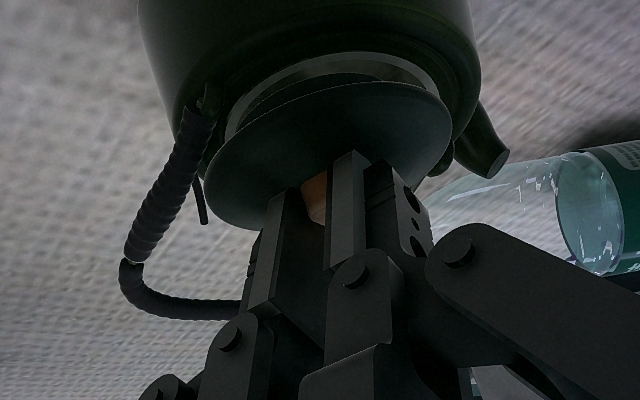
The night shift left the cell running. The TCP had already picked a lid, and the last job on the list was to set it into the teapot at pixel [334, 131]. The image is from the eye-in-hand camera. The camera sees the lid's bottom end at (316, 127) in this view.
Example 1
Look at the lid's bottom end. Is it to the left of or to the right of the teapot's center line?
Left
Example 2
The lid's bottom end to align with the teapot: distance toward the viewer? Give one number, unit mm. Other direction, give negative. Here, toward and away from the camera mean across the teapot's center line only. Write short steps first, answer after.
Leading end at (316, 127), teapot at (334, 131)
Gap along the axis ≈ 6.7 mm
Pushed straight in, it lands at (311, 106)
Its miss has a component of 29.9 px toward the viewer
Scale that way ≈ 2.35 px/mm
Offset = 29.9 / 2.35 = 12.7 mm
=> -12.7
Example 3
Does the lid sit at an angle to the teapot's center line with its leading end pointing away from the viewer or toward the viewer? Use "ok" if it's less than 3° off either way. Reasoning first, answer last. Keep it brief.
If it were straight, the lid would be seen about 53° from end-on
It's seen about 59° from end-on
Its rear end leans 59 - 53 = 6° away from the viewer, so its leading end points toward the viewer
=> Toward
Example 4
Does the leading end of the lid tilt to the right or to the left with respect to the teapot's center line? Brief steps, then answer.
Leading end at (316, 127)
10 mm back along its center line: (328, 160)
If it were straight, that would be at (324, 159)
The difference has a component of 3.4 px to the right
At about 4.14 px/mm, that's 3.4 / 4.14 = 0.8 mm
Its rear end leans asin(0.8 / 10) = 5° that way, so its leading end points to the left
=> Left
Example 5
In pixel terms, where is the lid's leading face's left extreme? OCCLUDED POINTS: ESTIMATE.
(236, 153)
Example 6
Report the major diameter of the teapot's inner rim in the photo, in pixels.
201 px
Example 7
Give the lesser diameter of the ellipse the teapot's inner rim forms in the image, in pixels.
120 px
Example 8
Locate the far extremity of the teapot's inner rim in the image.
(345, 183)
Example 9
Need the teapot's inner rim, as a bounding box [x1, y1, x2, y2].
[234, 60, 430, 187]
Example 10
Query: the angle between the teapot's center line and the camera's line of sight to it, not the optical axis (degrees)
53°
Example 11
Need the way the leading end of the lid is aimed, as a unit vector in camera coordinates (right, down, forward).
[-0.28, -0.86, 0.42]
